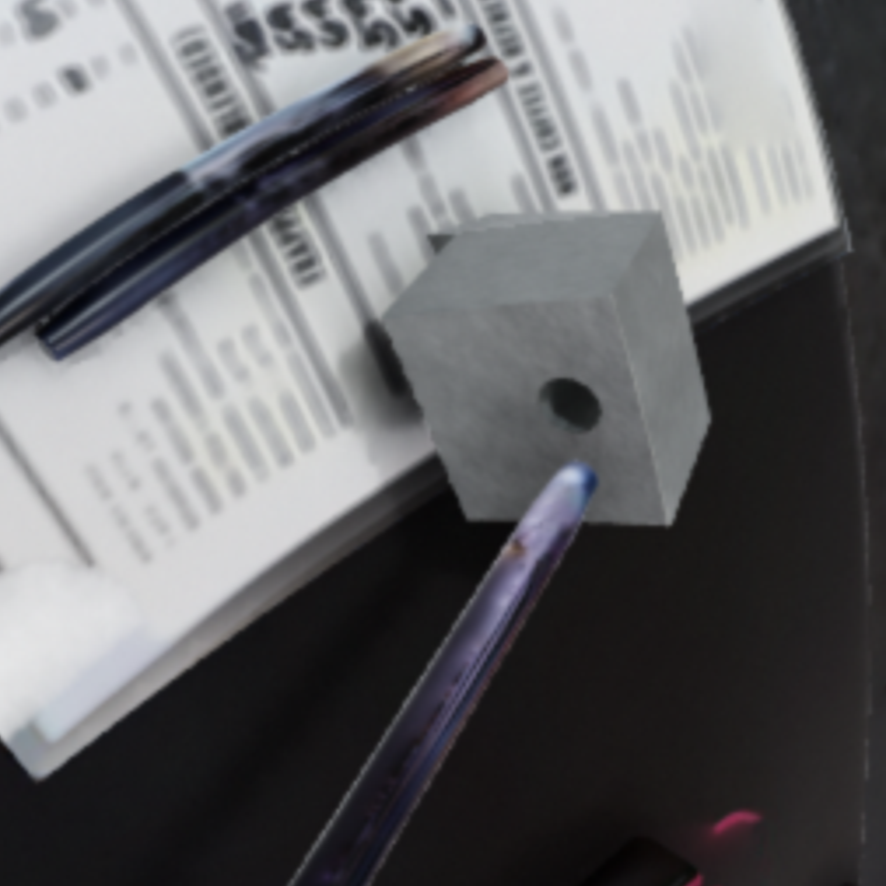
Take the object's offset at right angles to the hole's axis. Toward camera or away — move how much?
9.0 mm toward the camera.
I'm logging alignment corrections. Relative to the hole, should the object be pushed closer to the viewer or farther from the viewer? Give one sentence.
It should be pushed closer to the viewer.
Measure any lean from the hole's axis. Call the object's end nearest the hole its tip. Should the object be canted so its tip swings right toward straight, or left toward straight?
Left
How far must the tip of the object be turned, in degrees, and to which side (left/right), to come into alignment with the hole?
3 degrees, left
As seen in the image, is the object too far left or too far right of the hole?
Too far right
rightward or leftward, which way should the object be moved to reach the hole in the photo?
leftward
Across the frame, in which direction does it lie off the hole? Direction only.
right
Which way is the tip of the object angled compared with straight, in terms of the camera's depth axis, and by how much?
Toward the camera, 2°
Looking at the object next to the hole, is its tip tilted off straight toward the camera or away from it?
Its tip is tilted off toward the camera.
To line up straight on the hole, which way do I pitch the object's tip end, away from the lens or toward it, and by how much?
Away from the lens, 2°
